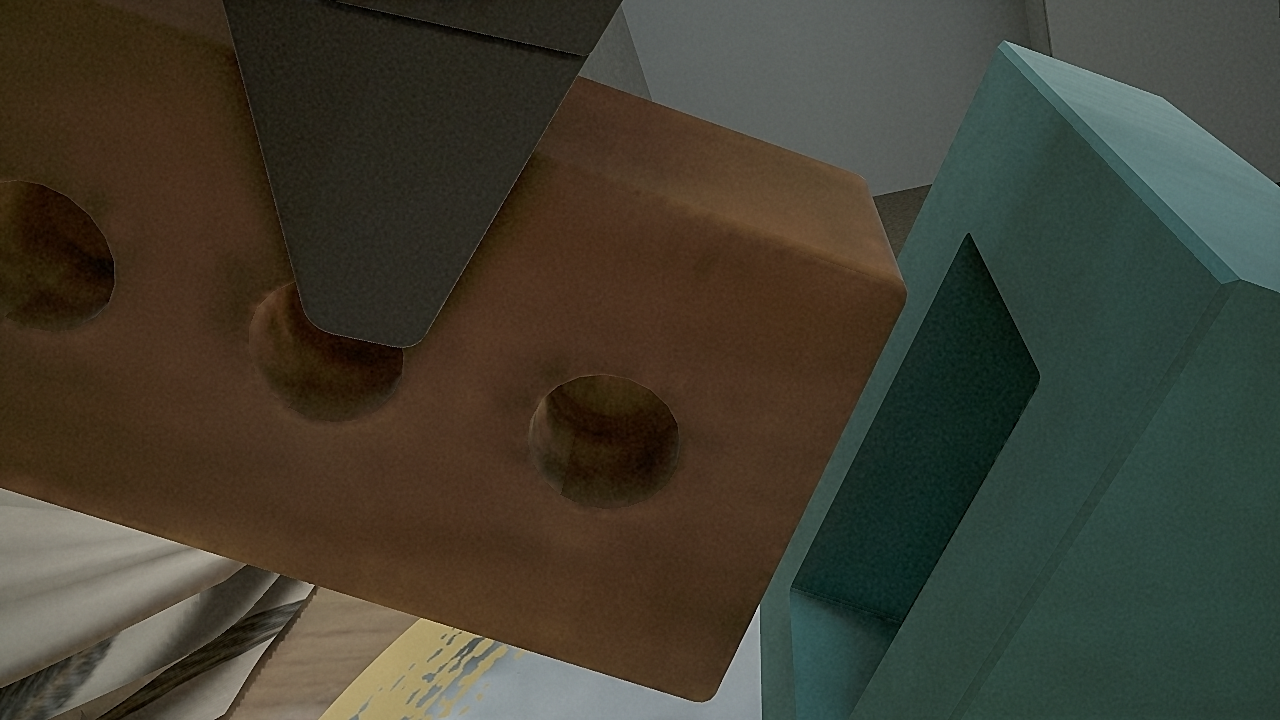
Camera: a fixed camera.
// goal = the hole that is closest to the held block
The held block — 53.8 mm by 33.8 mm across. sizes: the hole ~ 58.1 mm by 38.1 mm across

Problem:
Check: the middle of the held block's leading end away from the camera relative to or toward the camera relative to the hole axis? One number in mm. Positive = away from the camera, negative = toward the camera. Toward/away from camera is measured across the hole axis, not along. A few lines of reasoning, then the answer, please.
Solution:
Leading end at (793, 437), hole at (887, 507)
Gap along the axis ≈ 13.7 mm
Pushed straight in, it lands at (906, 473)
Its miss has a component of 8.3 px toward the camera
Scale that way ≈ 2.8 px/mm
Offset = 8.3 / 2.8 = 3.0 mm
Answer: -3.0
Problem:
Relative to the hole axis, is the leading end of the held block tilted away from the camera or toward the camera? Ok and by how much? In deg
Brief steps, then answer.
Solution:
Leading end at (793, 437)
50 mm back along its center line: (368, 296)
If it were straight, that would be at (368, 297)
The difference has a component of 0.6 px toward the camera
At about 1.55 px/mm, that's 0.6 / 1.55 = 0.4 mm
Its back end leans asin(0.4 / 50) = 0° that way
Answer: 0°
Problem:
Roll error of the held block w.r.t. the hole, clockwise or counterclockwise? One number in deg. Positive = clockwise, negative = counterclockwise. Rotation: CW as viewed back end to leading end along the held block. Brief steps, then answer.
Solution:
Across its leading end, its midline runs from (712, 612) to (891, 226)
Matched to the hole, that would run from (712, 609) to (892, 228)
So it's rolled about 1° counterclockwise
Answer: -1
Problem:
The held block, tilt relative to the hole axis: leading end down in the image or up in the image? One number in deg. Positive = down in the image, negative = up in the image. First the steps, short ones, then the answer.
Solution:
Leading end at (793, 437)
50 mm back along its center line: (368, 296)
If it were straight, that would be at (368, 297)
The difference has a component of 1.3 px up in the image
At about 9.09 px/mm, that's 1.3 / 9.09 = 0.1 mm
Its back end leans asin(0.1 / 50) = 0° that way
Answer: 0
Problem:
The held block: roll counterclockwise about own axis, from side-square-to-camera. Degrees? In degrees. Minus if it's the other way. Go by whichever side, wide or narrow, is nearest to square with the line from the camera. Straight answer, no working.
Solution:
-27
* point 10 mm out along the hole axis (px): (806, 481)
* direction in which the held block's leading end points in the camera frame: [0.95, 0.32, 0.08]
